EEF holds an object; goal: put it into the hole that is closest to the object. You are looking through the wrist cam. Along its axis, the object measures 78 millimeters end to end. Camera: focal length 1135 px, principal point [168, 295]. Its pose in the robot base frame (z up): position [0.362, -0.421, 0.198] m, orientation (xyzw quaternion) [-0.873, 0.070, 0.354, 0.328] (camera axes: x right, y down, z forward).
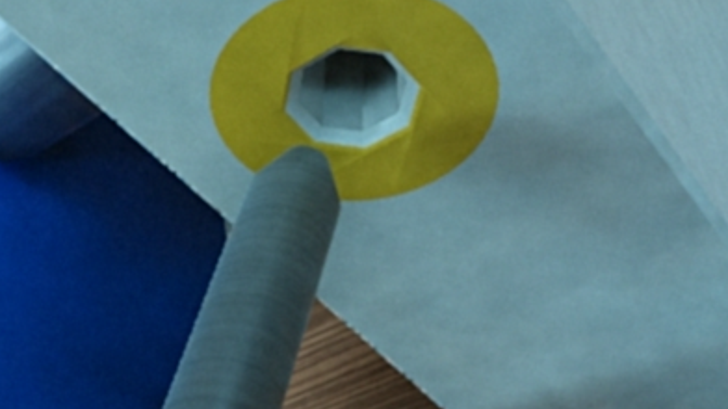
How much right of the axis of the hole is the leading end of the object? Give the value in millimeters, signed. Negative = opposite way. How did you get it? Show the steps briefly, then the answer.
Leading end at [306, 162], hole at [350, 102]
Gap along the axis ≈ 8.7 mm
Pushed straight in, it lands at [309, 94]
Its miss has a component of 41.2 px left
Scale that way ≈ 11.1 px/mm
Offset = 41.2 / 11.1 = 3.7 mm
Final answer: -3.7
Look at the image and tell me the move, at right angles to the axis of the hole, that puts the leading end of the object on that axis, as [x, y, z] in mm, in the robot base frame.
[2.4, 0.0, -2.9]
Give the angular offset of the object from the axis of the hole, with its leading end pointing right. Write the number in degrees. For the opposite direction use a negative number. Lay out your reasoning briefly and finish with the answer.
Leading end at [306, 162]
20 mm back along its center line: [248, 334]
If it were straight, that would be at [297, 349]
The difference has a component of 49.5 px left
At about 13.37 px/mm, that's 49.5 / 13.37 = 3.7 mm
Its back end leans asin(3.7 / 20) = 11° that way, so its leading end points right
Final answer: 11
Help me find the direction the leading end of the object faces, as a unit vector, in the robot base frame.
[0.11, 0.98, -0.16]
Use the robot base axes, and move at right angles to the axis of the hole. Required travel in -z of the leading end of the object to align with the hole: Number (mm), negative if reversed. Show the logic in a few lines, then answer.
Move right ≈ 3.7 mm, along [0.80, 0.00, -0.60]
Move away from the camera ≈ 0.9 mm, along [-0.60, 0.00, -0.80]
z: 3.7 × -0.6 + 0.9 × -0.8 = -2.9 mm
Final answer: 2.9
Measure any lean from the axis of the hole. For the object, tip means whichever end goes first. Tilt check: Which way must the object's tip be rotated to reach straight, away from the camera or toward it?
The tip must be rotated 3° toward the camera.
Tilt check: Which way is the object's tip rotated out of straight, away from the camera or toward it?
The tip is rotated 3° away from the camera.
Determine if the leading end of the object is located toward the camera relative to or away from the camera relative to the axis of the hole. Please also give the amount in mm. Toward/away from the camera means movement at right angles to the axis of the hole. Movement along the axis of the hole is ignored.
Toward, 0.9 mm
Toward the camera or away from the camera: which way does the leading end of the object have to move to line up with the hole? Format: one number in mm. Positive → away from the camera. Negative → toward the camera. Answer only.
0.9
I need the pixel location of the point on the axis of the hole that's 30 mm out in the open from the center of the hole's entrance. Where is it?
[347, 372]
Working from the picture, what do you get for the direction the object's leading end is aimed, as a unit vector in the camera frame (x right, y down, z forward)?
[0.30, -0.72, 0.63]
